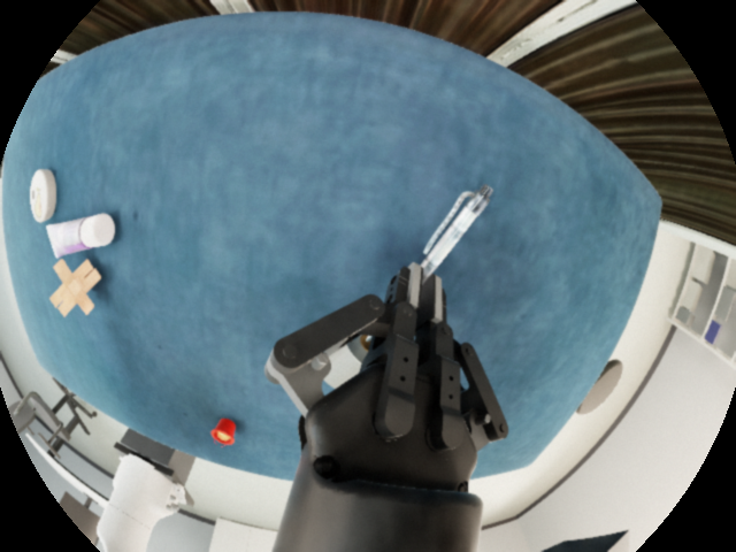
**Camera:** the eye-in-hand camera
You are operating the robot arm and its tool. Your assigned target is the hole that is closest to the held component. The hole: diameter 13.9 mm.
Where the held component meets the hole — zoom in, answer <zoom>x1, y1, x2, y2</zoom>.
<zoom>310, 270, 430, 390</zoom>
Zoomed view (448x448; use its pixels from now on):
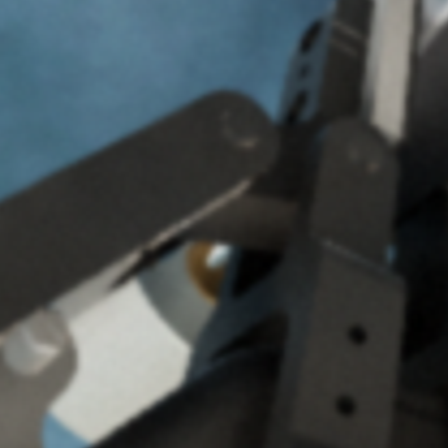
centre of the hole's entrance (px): (218, 274)
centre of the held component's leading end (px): (213, 262)
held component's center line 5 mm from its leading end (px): (225, 248)
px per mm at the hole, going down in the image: 4.7
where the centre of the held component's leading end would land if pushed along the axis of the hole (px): (209, 265)
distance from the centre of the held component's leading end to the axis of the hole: 2.7 mm
